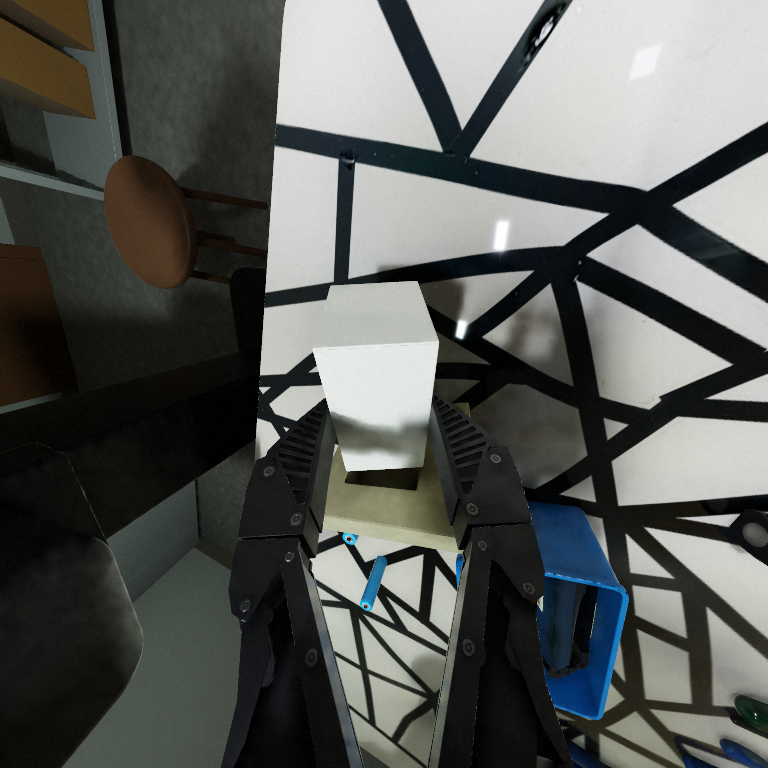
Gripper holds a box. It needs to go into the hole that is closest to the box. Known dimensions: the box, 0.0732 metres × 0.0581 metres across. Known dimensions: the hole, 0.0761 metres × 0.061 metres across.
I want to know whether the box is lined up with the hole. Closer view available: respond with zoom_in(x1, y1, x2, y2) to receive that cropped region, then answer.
zoom_in(240, 260, 510, 530)
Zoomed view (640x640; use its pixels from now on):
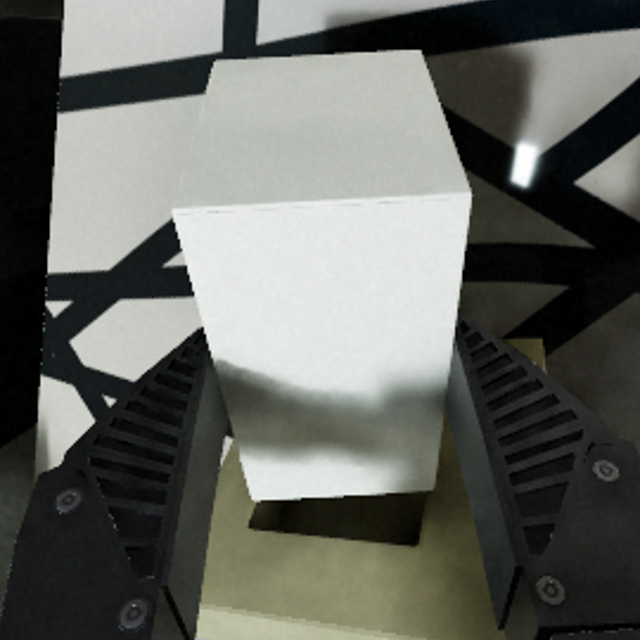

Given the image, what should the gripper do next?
Tilt the box's tail end 10° to the left and 9° away from the viewer, pivoting on its leading end. Roll it 16° clockwise, as seen from its tail end. Move the box 3 mm toward the viewer. Then slide it straight in.

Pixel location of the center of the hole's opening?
[353, 443]

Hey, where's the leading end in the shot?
[339, 403]

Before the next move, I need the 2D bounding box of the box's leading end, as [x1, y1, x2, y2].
[251, 326, 435, 502]

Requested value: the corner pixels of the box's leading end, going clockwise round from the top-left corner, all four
[263, 334], [407, 326], [435, 492], [251, 502]

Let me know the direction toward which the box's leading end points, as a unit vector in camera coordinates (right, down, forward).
[0.04, 0.73, 0.68]

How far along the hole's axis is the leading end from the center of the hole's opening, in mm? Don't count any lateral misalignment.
20 mm

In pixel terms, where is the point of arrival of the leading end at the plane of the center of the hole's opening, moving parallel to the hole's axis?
[352, 437]
